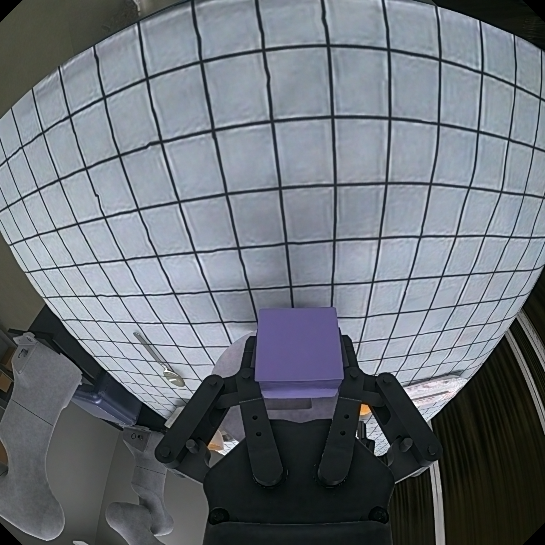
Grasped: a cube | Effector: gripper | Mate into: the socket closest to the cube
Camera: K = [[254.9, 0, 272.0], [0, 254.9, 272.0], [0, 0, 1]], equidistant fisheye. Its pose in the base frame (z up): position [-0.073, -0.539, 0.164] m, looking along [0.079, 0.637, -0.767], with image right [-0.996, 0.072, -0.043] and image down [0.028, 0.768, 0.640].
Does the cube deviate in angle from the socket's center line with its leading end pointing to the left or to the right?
left
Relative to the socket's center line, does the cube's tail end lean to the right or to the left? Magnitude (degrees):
right, 2 deg
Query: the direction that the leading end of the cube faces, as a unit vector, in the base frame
[0.00, 0.98, -0.18]
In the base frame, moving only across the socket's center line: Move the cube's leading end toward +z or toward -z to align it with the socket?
+z
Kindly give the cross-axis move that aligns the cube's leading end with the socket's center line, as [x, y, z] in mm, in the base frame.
[17.8, 1.0, 2.5]
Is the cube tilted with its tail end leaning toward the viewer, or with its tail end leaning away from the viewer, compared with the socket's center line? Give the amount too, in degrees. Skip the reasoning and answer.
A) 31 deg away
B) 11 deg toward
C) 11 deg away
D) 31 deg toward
B
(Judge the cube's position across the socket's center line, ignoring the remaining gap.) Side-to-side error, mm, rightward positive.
18 mm
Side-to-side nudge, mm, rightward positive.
-18 mm
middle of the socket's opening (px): (277, 381)
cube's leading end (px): (299, 368)
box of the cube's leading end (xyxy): [263, 339, 334, 398]
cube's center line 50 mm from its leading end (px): (300, 340)
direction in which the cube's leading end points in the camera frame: [0.08, 0.64, 0.76]
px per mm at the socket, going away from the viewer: 1.1
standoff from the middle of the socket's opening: 16 mm
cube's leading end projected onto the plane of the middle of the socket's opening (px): (300, 377)
